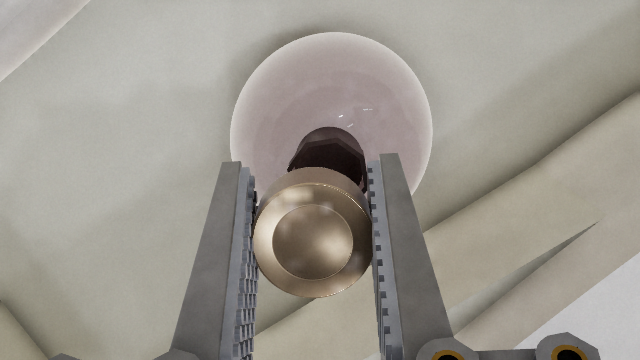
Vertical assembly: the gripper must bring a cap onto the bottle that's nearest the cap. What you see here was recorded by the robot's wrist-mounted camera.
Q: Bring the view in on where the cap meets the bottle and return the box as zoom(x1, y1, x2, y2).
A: zoom(190, 100, 420, 330)
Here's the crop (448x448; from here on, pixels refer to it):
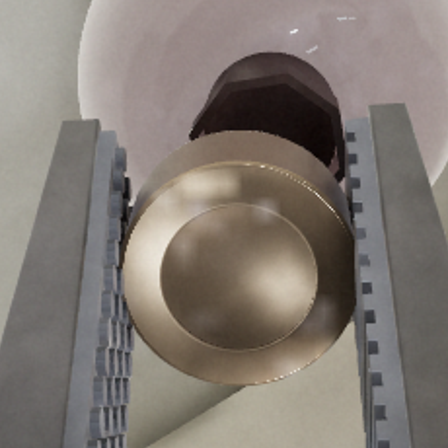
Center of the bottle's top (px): (268, 152)
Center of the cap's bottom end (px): (241, 236)
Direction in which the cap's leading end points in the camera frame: [0.01, -0.29, 0.96]
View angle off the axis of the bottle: 13 deg
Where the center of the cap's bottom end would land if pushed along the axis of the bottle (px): (246, 193)
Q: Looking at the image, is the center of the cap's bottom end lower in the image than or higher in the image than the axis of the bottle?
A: Lower
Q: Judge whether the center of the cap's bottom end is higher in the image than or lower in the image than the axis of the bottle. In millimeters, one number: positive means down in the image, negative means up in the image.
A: 6.3
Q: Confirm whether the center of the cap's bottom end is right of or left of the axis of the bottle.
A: Left
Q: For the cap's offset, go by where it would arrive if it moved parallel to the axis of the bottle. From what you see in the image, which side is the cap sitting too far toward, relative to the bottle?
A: The left
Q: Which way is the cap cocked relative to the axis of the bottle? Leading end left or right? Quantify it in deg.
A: 1 deg left
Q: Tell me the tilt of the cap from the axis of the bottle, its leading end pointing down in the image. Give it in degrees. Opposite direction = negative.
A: -4
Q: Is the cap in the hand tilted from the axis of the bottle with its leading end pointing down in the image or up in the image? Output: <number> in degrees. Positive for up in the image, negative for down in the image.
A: 4
